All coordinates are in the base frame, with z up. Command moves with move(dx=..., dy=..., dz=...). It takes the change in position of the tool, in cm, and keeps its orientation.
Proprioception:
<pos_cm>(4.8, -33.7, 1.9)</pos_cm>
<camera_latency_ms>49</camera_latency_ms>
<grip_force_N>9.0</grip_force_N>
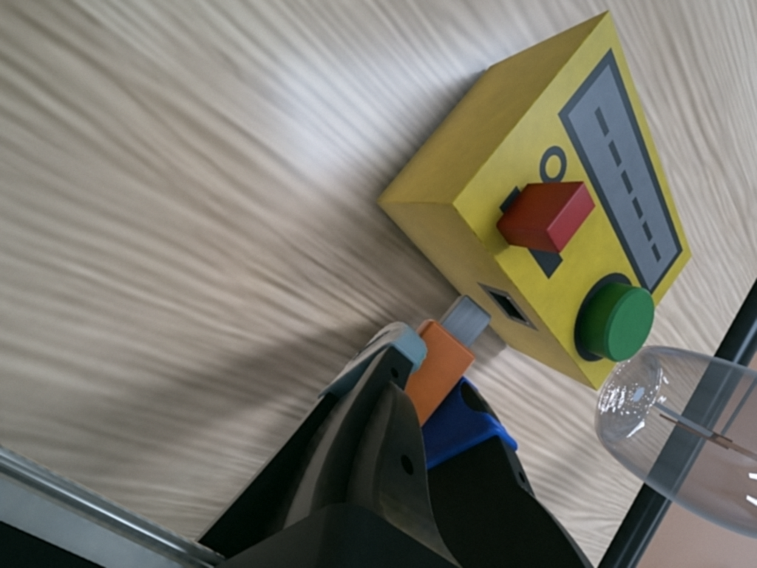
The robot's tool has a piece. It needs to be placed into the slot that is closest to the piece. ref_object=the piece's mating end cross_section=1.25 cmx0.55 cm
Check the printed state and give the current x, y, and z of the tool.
(4.8, -33.7, 1.9)
